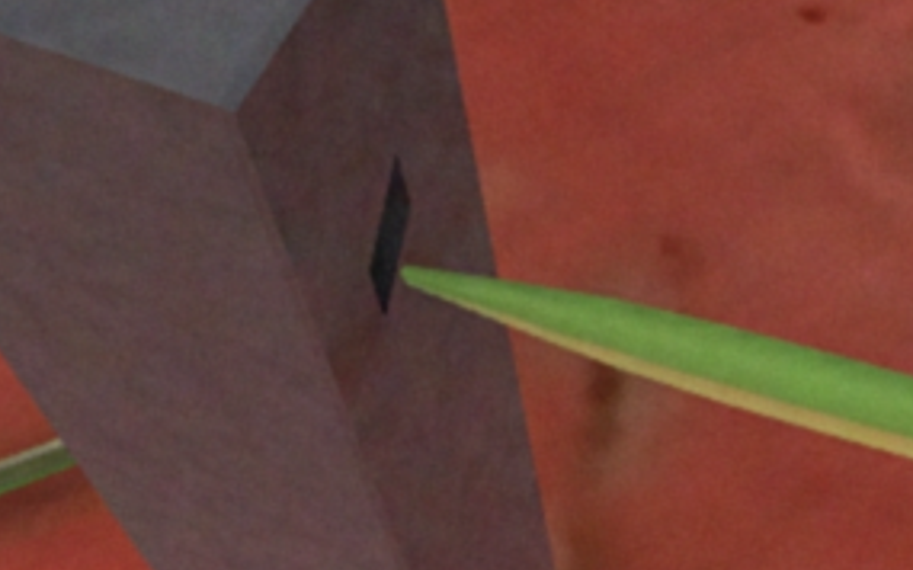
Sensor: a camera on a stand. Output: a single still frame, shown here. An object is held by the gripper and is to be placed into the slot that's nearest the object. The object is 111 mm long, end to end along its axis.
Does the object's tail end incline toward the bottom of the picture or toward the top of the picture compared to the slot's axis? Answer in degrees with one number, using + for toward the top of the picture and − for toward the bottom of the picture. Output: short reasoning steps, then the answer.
Leading end at (400, 272)
20 mm back along its center line: (751, 372)
If it were straight, that would be at (751, 389)
The difference has a component of 16.6 px toward the top of the picture
At about 18.87 px/mm, that's 16.6 / 18.87 = 0.9 mm
Its tail end leans asin(0.9 / 20) = 3° that way, so its leading end points toward the bottom of the picture
=> +3
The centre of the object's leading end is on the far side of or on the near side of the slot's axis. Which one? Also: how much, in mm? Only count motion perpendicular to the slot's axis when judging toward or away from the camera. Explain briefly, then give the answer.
Leading end at (400, 272), slot at (390, 238)
Gap along the axis ≈ 0.4 mm
Pushed straight in, it lands at (392, 270)
Its miss has a component of 12.3 px to the far side
Scale that way ≈ 6.9 px/mm
Offset = 12.3 / 6.9 = 1.8 mm
=> Far side, 1.8 mm
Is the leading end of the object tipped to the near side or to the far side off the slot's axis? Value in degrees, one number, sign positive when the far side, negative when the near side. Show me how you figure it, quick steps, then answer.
Leading end at (400, 272)
20 mm back along its center line: (751, 372)
If it were straight, that would be at (751, 389)
The difference has a component of 3.6 px to the near side
At about 2.89 px/mm, that's 3.6 / 2.89 = 1.2 mm
Its tail end leans asin(1.2 / 20) = 3° that way, so its leading end points to the far side
=> +3
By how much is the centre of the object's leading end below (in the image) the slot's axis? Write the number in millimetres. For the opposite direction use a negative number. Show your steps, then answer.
Leading end at (400, 272), slot at (390, 238)
Gap along the axis ≈ 0.4 mm
Pushed straight in, it lands at (392, 270)
Its miss has a component of 29.7 px toward the bottom of the picture
Scale that way ≈ 18.77 px/mm
Offset = 29.7 / 18.77 = 1.6 mm
=> +1.6
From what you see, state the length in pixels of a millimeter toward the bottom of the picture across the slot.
18.9
